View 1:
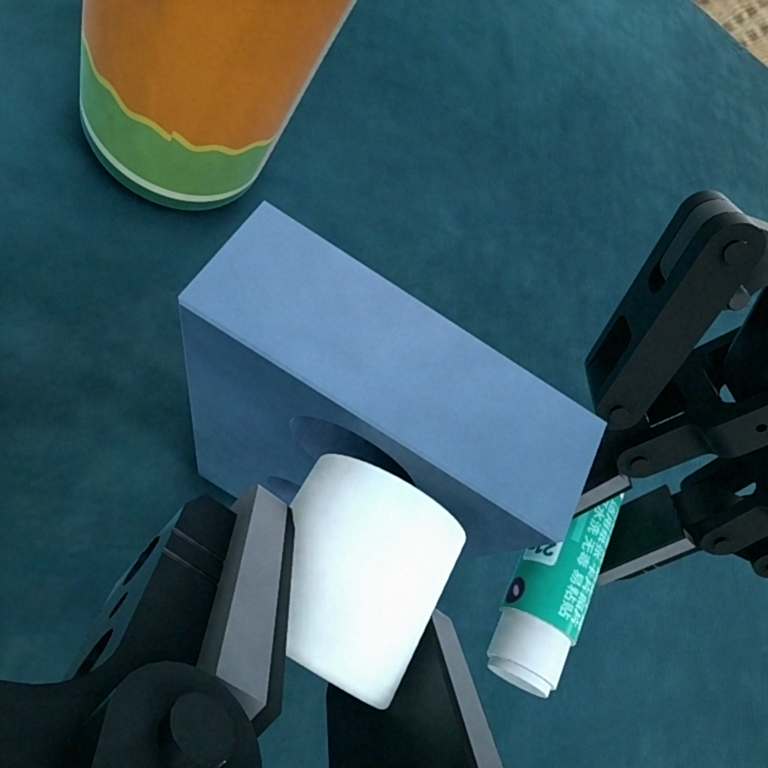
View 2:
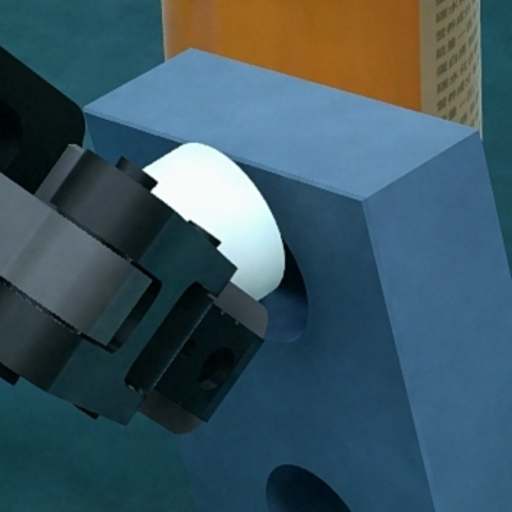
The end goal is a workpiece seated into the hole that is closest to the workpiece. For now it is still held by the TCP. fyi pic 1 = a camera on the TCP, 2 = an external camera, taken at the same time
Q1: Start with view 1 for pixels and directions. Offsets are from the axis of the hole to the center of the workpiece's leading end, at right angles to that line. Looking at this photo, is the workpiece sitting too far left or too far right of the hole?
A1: It's sitting too far right.
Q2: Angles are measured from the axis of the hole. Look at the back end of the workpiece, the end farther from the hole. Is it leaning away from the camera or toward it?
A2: Away
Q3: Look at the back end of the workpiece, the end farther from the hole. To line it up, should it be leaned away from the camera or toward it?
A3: Toward it
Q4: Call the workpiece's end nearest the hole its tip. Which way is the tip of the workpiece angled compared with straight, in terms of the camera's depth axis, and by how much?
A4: Toward the camera, 2°
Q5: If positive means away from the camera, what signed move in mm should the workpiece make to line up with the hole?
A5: +12.7 mm
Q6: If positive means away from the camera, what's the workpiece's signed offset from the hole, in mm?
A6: -12.7 mm
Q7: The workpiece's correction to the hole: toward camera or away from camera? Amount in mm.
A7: Away from camera, 12.7 mm.
